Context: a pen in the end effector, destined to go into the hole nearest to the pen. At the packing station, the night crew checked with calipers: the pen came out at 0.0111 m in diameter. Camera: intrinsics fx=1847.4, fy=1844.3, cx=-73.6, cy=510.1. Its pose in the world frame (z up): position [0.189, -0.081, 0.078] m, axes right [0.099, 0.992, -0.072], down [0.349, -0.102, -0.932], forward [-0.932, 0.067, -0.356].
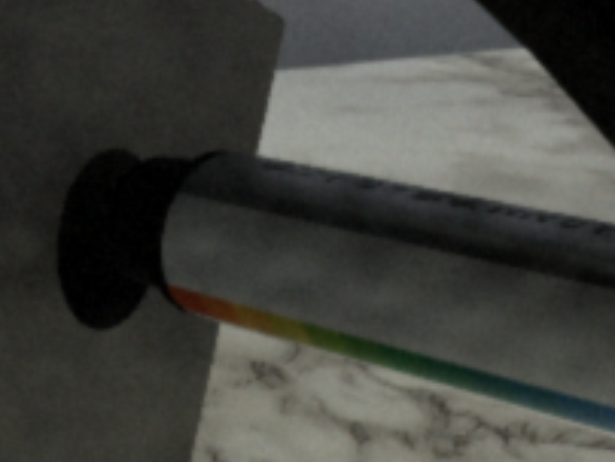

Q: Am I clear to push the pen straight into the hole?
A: No. Swing the pen's rear end 5.5° up in the image and 14.9° away from the camera, pivoting on its leading end. Shift the pen 2 mm down in the image and 1 mm away from the camera. Then slide it straight in.
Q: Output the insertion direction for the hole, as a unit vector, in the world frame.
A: [-0.71, -0.70, 0.00]
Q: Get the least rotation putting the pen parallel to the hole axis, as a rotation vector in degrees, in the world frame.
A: [1, -1, 16]
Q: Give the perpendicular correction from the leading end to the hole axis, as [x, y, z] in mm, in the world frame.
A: [-0.1, 0.1, -1.9]
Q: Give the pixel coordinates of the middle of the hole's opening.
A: [110, 240]
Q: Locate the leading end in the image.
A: [149, 218]
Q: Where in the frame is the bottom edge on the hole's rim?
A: [100, 330]
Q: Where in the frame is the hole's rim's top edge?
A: [120, 148]
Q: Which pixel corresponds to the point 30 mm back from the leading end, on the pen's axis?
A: [492, 300]
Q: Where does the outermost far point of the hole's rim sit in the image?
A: [159, 244]
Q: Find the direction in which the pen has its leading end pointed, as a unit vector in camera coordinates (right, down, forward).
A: [-0.56, -0.28, 0.78]
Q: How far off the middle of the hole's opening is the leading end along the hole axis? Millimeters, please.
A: 3 mm
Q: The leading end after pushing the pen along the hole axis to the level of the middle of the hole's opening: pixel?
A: [108, 214]
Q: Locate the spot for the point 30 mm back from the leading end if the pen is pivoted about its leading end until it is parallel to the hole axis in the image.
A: [569, 258]
